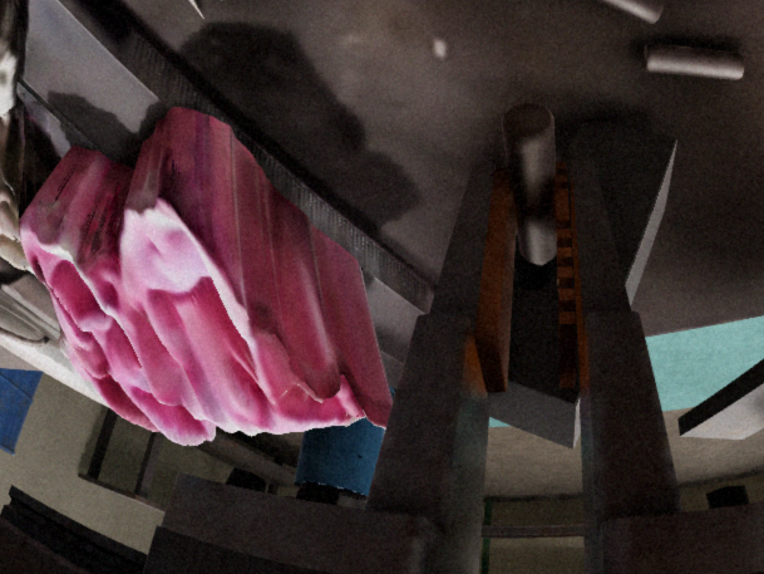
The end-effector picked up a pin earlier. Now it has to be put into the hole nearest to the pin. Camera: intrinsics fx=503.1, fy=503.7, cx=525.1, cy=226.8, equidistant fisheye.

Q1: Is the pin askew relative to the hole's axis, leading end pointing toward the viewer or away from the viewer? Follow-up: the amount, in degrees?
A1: 7 deg away
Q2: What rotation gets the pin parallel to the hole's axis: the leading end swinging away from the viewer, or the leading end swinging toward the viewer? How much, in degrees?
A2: 7 deg toward
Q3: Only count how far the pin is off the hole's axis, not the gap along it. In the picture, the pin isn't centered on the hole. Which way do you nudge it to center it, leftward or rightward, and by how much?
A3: Leftward, 2 mm
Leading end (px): (540, 261)
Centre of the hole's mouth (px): (533, 274)
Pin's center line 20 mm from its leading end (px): (535, 208)
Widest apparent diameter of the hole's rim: 40 px
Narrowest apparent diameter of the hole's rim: 32 px
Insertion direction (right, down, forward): [0.07, 0.67, 0.74]
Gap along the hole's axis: 5 mm
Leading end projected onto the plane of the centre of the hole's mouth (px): (541, 273)
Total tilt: 7 deg
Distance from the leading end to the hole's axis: 2 mm
